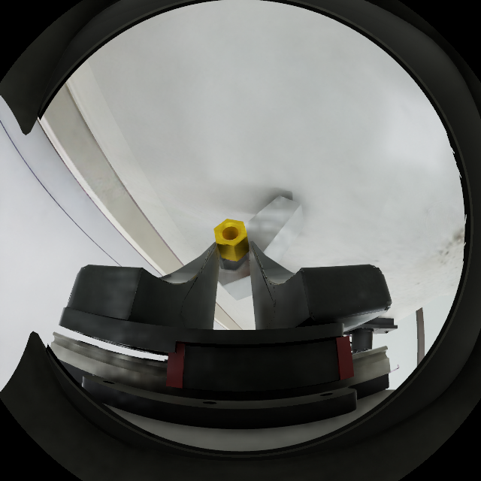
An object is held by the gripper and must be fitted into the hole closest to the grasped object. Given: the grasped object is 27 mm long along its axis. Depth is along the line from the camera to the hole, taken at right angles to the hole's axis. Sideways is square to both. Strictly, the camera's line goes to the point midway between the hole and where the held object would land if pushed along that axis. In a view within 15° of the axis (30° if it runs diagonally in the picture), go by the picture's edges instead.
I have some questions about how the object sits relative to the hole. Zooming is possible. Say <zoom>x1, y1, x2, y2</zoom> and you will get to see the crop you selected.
<zoom>180, 190, 280, 290</zoom>
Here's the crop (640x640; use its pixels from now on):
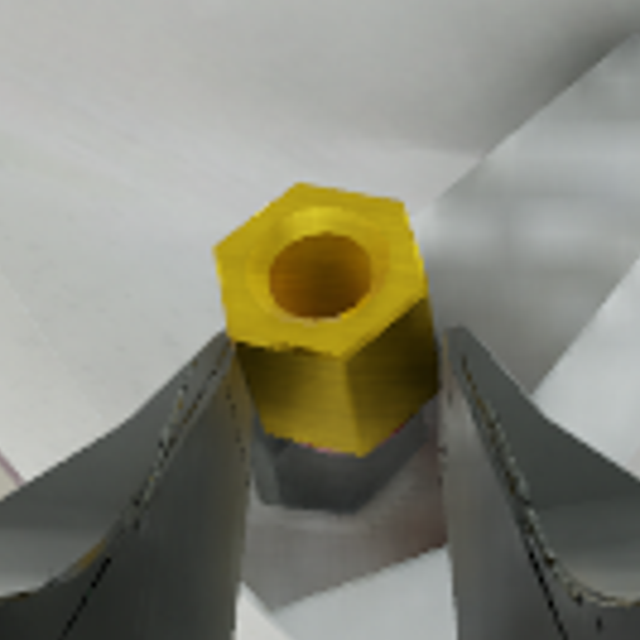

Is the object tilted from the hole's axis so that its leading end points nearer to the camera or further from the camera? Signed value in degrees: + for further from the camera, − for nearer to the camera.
11

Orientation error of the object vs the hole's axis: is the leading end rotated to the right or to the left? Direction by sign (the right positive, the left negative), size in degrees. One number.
-9

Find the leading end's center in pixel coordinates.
(347, 390)

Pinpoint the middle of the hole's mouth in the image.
(333, 430)

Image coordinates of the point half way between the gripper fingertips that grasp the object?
(340, 316)

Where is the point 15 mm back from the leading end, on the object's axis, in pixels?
(331, 325)

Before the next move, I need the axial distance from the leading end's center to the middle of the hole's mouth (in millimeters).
6.8

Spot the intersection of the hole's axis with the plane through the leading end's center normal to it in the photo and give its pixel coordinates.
(314, 401)

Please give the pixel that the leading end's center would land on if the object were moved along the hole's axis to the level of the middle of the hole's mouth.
(365, 419)

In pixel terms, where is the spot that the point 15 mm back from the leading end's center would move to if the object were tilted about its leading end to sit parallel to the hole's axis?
(302, 319)

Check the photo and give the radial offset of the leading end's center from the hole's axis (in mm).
4.5
